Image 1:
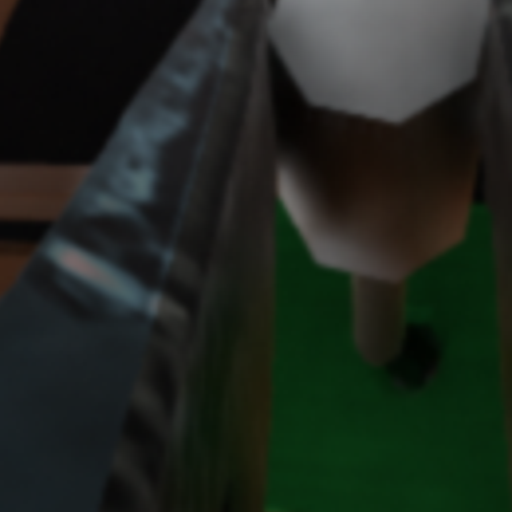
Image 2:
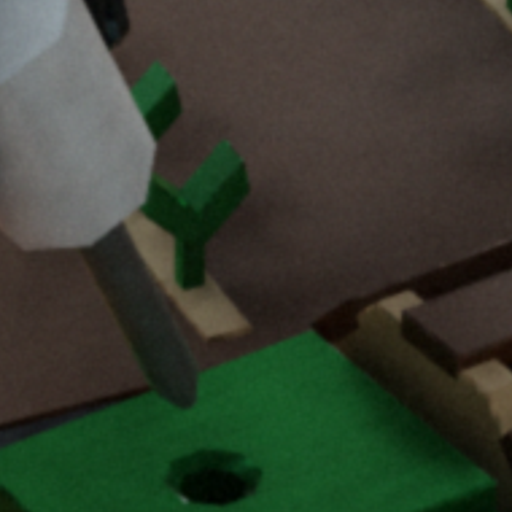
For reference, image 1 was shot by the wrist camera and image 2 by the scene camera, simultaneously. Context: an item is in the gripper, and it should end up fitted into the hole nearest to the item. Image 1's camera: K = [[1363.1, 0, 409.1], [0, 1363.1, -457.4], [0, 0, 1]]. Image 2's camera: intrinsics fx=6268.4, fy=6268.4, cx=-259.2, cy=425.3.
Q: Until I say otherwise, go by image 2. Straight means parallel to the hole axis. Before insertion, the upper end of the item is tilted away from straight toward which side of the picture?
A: Left

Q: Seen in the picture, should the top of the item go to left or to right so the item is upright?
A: right

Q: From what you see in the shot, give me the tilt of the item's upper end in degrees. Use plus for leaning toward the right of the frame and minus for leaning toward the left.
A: -17°

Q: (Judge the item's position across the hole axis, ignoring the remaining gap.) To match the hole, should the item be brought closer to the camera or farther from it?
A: Closer

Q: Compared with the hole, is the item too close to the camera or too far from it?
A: Too far

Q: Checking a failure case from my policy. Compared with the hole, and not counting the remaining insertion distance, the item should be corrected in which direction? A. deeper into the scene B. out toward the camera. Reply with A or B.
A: B

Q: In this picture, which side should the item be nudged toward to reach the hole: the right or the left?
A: It should be nudged toward the right.

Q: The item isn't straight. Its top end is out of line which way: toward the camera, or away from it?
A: toward

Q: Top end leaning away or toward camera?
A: toward
